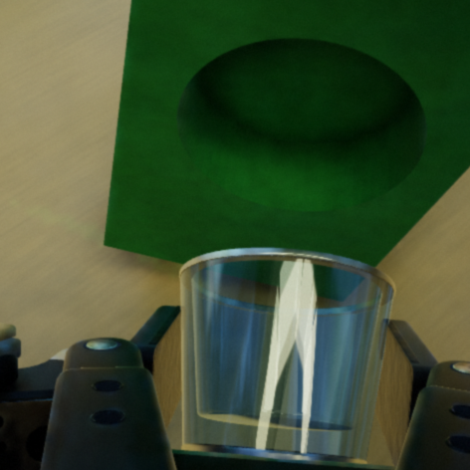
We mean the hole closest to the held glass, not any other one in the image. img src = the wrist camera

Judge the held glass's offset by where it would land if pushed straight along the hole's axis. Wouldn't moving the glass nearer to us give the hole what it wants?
Yes

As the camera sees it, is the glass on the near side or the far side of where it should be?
the far side

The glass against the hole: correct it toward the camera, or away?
toward the camera

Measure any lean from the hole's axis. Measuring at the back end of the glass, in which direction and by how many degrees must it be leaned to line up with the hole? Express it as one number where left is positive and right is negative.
+1.8°

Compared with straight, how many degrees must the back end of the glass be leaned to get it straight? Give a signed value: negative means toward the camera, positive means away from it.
-11.9°
